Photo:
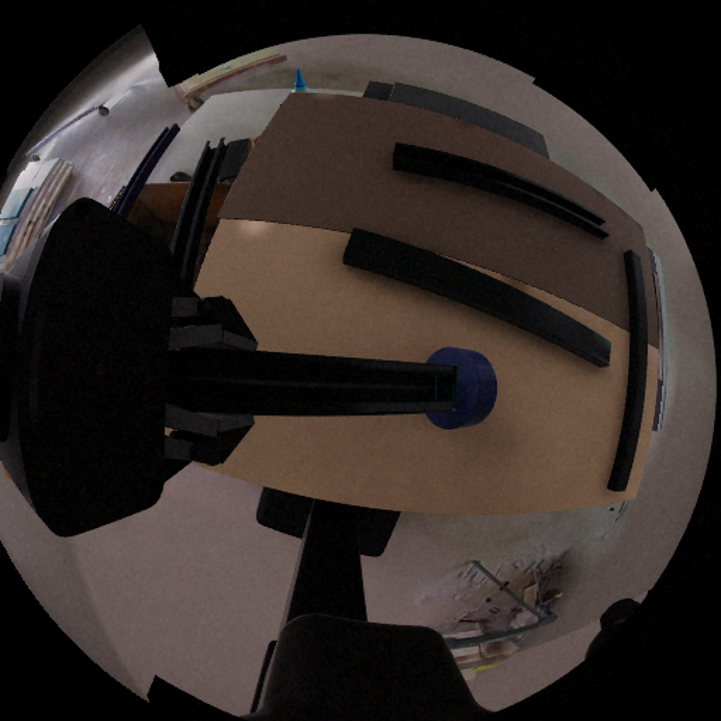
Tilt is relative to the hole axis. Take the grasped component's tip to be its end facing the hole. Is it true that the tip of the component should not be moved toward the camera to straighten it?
Yes

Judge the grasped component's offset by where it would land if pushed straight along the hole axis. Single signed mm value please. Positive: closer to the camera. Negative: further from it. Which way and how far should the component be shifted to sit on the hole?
-8

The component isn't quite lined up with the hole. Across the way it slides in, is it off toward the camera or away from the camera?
toward

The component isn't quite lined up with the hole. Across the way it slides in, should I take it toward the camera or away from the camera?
away
